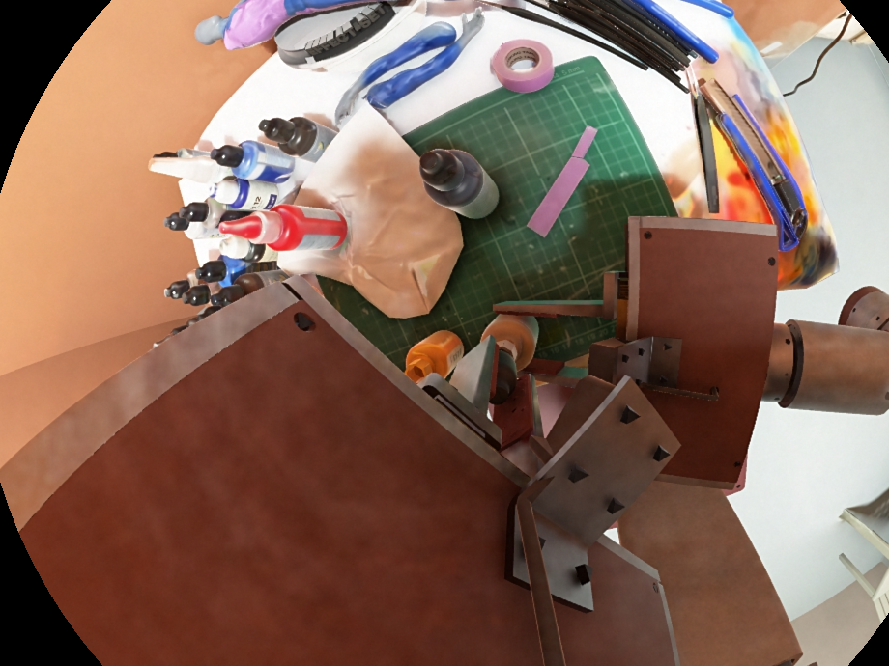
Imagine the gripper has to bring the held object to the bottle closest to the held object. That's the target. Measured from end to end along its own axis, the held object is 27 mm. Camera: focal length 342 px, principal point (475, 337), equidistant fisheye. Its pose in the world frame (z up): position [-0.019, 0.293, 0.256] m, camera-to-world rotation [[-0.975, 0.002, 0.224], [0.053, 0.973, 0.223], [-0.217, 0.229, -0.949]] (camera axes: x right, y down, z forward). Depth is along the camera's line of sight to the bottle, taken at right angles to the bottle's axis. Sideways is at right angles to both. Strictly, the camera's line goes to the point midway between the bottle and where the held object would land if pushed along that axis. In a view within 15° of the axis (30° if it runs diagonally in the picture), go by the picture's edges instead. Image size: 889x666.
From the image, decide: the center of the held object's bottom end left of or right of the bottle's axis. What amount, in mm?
0.0 mm
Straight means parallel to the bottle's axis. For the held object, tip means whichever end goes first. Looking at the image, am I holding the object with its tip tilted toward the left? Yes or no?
Yes
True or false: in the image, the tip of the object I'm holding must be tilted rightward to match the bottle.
True
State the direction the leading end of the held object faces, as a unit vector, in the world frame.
[0.16, -0.14, -0.98]
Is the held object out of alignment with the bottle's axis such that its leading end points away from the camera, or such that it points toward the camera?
toward
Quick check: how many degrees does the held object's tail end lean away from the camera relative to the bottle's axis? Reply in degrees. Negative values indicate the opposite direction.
3
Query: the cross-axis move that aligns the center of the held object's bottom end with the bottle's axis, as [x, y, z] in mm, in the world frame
[0.2, 0.3, 0.0]
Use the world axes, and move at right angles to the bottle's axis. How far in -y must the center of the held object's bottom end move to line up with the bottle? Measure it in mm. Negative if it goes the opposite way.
-0.3
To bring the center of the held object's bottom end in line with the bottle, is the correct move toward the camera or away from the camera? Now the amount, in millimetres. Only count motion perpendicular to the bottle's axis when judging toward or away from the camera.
away, 0.4 mm
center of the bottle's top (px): (500, 359)
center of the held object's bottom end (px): (496, 367)
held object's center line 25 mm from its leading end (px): (496, 393)
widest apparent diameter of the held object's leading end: 39 px
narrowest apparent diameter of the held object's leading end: 35 px
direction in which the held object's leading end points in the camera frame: [0.05, -0.36, 0.93]
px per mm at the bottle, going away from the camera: 1.8
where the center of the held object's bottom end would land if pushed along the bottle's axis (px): (501, 358)
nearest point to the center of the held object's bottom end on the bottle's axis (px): (496, 368)
